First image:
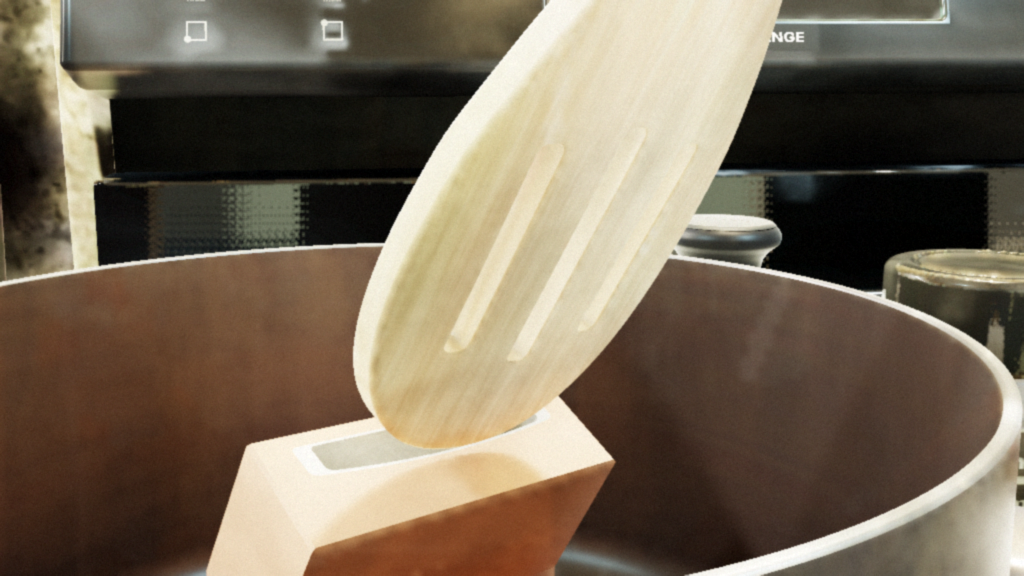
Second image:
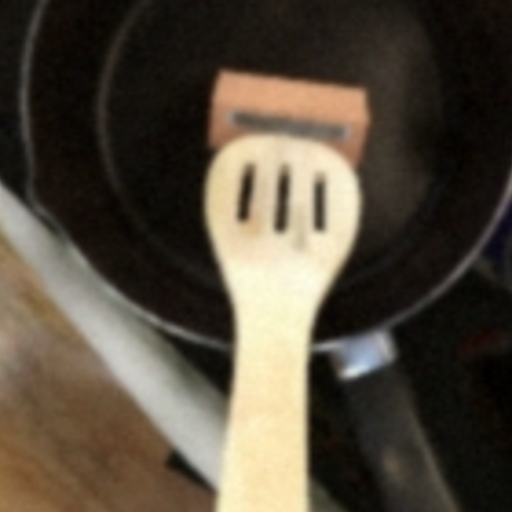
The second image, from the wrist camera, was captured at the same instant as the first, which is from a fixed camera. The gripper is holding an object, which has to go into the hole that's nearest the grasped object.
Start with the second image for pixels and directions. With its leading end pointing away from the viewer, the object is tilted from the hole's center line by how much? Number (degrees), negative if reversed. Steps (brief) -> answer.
Leading end at (287, 141)
50 mm back along its center line: (282, 208)
If it were straight, that would be at (282, 207)
The difference has a component of 0.7 px away from the viewer
At about 2.24 px/mm, that's 0.7 / 2.24 = 0.3 mm
Its back end leans asin(0.3 / 50) = 0° that way
Final answer: 0
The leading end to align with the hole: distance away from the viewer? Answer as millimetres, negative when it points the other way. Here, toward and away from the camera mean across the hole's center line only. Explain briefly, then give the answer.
The second image: leading end at (287, 141), hole at (288, 126)
The first image: leading end at (459, 437), hole at (435, 435)
Let g be the gap along the axis, d the offset away from the second image's camera, and s the offset to the right in the second image
s ≈ 0.0 mm
In the second image it looks 6.1 mm out along the axis: 0.47 g + 0.88 d = 6.1
In the first image it looks 1.4 mm out along the axis: 0.77 g - 0.37 d + 0.52 s = 1.4
Solving: g = 4.1 mm, d = 4.7 mm
Final answer: -4.7
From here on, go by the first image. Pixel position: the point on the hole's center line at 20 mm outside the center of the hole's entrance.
(473, 350)
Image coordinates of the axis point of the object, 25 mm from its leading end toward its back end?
(511, 327)
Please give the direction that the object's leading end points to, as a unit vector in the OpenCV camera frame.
[-0.36, 0.78, 0.52]
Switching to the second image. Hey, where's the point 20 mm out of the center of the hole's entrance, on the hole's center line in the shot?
(286, 150)
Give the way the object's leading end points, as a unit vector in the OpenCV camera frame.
[0.08, -0.58, 0.81]
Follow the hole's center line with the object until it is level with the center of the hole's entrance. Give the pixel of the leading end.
(287, 136)
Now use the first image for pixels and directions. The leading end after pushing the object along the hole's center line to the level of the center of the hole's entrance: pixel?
(451, 454)
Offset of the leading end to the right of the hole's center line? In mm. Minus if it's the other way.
3.9
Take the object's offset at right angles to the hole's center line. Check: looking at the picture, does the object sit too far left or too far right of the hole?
Too far right
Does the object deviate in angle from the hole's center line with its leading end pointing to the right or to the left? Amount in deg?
0°
